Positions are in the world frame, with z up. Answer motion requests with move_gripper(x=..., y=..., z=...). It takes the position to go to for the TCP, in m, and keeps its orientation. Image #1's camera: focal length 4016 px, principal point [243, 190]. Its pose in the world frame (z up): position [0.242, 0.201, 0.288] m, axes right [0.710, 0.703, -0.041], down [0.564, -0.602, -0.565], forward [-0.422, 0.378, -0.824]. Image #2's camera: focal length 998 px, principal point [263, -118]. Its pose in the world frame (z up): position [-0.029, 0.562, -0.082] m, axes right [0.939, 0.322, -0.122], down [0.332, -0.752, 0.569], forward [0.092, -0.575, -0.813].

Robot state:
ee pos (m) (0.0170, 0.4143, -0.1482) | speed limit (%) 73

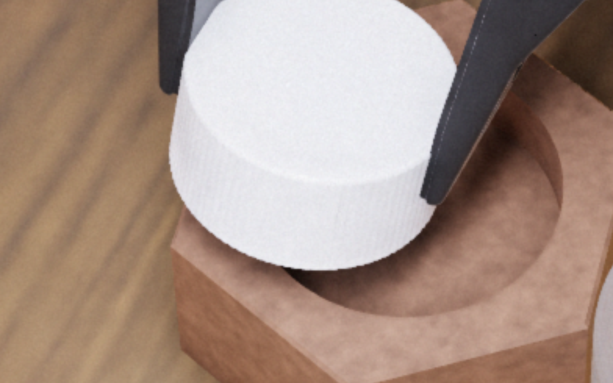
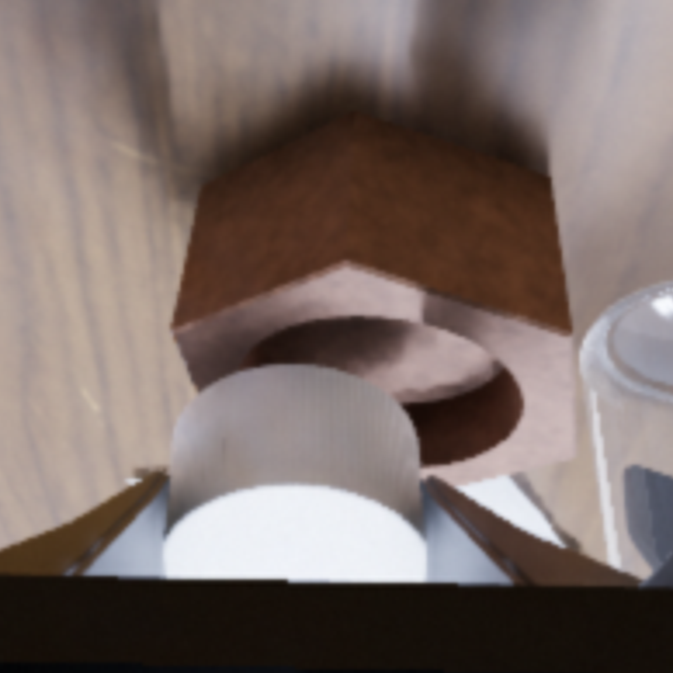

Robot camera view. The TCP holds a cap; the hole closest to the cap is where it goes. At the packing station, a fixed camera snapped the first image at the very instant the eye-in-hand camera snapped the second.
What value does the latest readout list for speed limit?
73%

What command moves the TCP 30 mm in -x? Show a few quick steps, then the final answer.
Now at (0.0170, 0.4143, -0.1482)
Move by (-0.0300, 0.0000, 0.0000)
x: 0.0170 - 0.0300 = -0.0130
y: 0.4143 + 0.0000 = 0.4143
z: -0.1482 + 0.0000 = -0.1482
Answer: move_gripper(x=-0.0130, y=0.4143, z=-0.1482)

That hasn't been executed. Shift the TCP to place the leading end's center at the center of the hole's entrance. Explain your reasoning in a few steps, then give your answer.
Now at (0.0170, 0.4143, -0.1482)
Move by (0.0093, 0.0098, -0.0059)
x: 0.0170 + 0.0093 = 0.0263
y: 0.4143 + 0.0098 = 0.4241
z: -0.1482 - 0.0059 = -0.1541
Answer: move_gripper(x=0.0263, y=0.4241, z=-0.1541)
